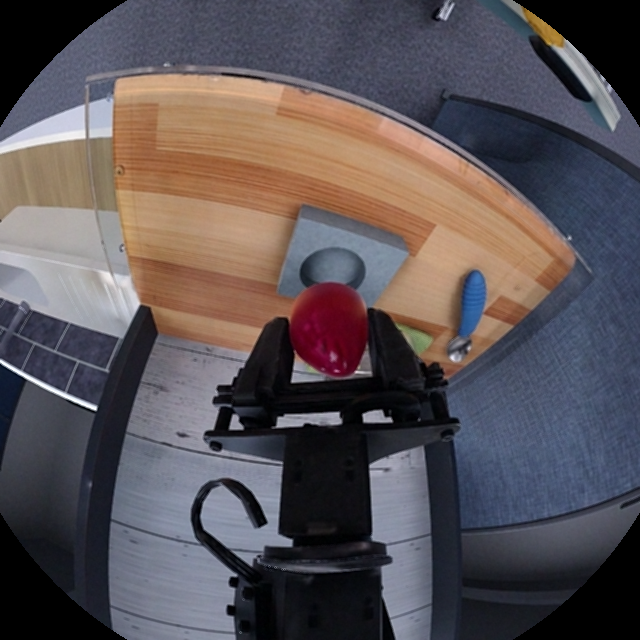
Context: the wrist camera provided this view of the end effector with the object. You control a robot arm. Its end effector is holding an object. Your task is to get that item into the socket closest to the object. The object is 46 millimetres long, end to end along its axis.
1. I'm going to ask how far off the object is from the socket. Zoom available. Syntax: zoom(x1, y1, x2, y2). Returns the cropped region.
zoom(190, 190, 460, 460)
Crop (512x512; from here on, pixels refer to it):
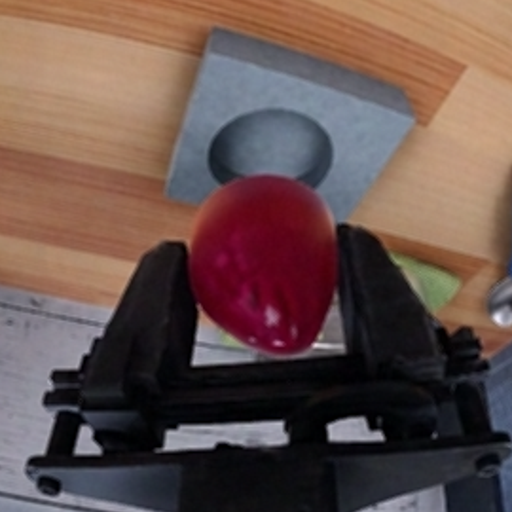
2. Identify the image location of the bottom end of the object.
(263, 236)
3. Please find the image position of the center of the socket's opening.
(270, 159)
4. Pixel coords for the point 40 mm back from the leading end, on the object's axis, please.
(263, 332)
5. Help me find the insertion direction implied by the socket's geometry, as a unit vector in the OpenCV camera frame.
[0.00, -0.77, 0.63]
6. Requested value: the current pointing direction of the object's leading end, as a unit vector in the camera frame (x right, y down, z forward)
[0.03, -0.57, 0.82]
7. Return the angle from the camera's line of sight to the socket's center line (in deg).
41°
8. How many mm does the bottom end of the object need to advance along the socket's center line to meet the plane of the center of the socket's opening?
34 mm
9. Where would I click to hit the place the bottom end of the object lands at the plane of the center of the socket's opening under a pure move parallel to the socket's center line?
(261, 161)
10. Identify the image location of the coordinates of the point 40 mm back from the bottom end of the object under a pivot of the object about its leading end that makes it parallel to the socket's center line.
(266, 359)
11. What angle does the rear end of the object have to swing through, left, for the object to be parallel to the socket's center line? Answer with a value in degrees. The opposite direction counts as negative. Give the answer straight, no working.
0
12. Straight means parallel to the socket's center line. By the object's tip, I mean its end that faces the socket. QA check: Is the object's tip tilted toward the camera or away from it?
The tip is tilted 16° away from the camera.
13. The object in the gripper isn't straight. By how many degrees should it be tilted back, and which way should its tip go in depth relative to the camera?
16°, tip toward the camera
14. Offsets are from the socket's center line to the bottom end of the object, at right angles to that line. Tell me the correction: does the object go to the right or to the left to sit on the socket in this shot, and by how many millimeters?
To the right, 3 millimeters
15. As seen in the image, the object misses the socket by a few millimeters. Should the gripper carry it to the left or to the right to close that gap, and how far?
To the right, 3 mm
